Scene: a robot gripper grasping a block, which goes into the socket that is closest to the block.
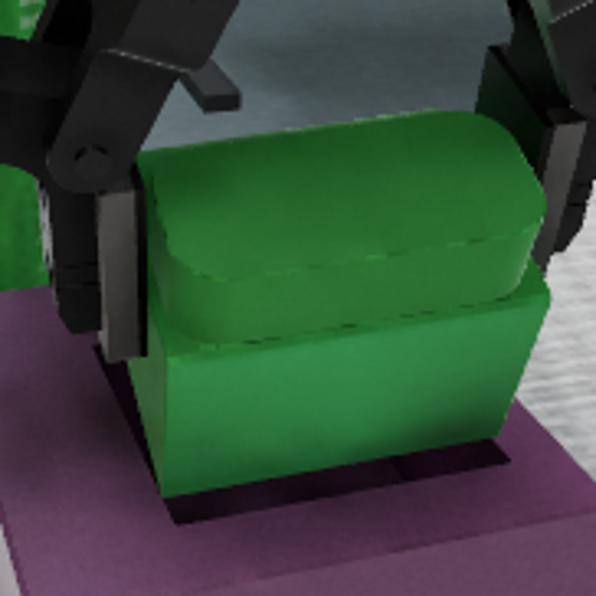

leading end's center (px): (287,334)
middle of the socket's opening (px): (287,399)
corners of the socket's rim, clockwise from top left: (91,345), (373,302), (513,462), (175,526)
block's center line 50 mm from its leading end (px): (317,139)
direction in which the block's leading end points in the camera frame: [-0.01, 0.63, 0.77]
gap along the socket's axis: 14.4 mm
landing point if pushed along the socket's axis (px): (284,399)
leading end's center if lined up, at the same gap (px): (290,335)
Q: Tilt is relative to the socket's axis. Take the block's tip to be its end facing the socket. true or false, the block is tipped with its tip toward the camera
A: false
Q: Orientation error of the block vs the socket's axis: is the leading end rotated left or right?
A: left
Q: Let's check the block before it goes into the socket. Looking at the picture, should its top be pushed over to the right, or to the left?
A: Left
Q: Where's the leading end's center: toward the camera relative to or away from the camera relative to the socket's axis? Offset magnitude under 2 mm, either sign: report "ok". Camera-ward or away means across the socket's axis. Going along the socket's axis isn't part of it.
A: ok
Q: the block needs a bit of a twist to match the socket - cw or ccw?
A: ccw
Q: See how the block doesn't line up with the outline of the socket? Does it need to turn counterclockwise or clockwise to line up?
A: counterclockwise
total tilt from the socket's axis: 21.6°
